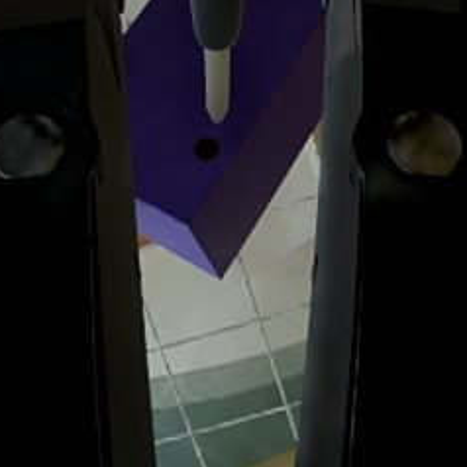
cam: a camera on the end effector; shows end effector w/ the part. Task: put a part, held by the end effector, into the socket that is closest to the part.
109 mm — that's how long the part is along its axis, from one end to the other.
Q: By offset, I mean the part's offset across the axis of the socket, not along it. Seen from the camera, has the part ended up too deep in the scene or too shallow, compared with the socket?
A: Too deep
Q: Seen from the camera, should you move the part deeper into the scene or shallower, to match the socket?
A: Shallower
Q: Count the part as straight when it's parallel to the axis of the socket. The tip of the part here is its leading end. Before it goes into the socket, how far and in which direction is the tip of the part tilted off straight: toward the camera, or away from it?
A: 5° away from the camera
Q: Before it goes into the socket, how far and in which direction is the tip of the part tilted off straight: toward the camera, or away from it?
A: 5° away from the camera
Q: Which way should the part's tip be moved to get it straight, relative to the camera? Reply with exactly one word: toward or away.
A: toward
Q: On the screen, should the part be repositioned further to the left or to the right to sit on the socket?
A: It should be repositioned further to the left.
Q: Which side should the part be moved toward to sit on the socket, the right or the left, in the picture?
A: left
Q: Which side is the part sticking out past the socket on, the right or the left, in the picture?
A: right
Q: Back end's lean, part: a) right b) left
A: a
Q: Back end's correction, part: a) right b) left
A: b
